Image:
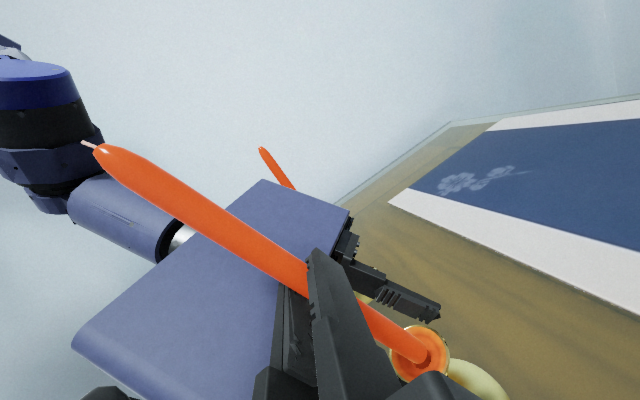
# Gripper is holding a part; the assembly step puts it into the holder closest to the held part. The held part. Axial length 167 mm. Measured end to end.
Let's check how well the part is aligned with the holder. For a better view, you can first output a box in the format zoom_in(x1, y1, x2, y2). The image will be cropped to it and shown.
zoom_in(370, 240, 530, 400)
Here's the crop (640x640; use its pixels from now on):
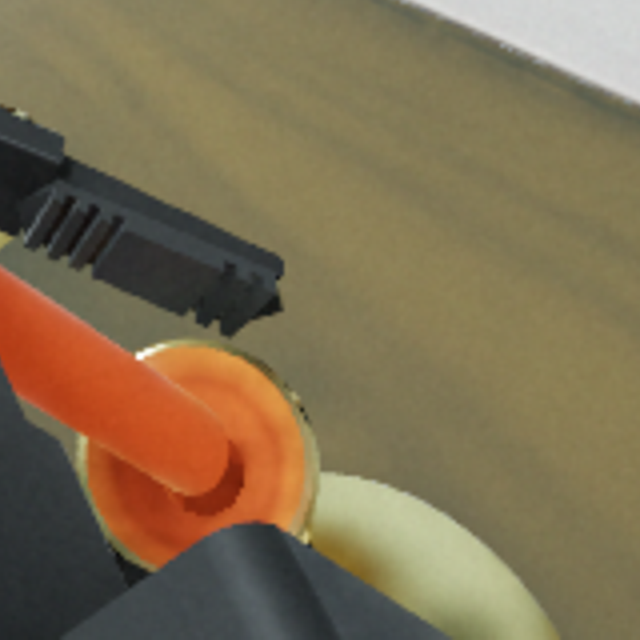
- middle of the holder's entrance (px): [187, 449]
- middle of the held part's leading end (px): [192, 447]
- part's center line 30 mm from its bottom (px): [58, 362]
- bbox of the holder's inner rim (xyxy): [89, 349, 299, 569]
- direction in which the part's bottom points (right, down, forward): [0.71, 0.60, 0.36]
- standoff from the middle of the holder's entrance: 11 mm
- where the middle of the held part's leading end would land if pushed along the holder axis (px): [223, 492]
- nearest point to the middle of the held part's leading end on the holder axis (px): [157, 406]
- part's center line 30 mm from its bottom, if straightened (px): [94, 308]
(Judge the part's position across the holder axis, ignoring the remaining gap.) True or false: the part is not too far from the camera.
True
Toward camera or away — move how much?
7 mm away from the camera.
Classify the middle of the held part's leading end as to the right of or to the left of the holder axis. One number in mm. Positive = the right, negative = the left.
+1
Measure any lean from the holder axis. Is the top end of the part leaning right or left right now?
Left
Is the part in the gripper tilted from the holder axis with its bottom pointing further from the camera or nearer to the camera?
further
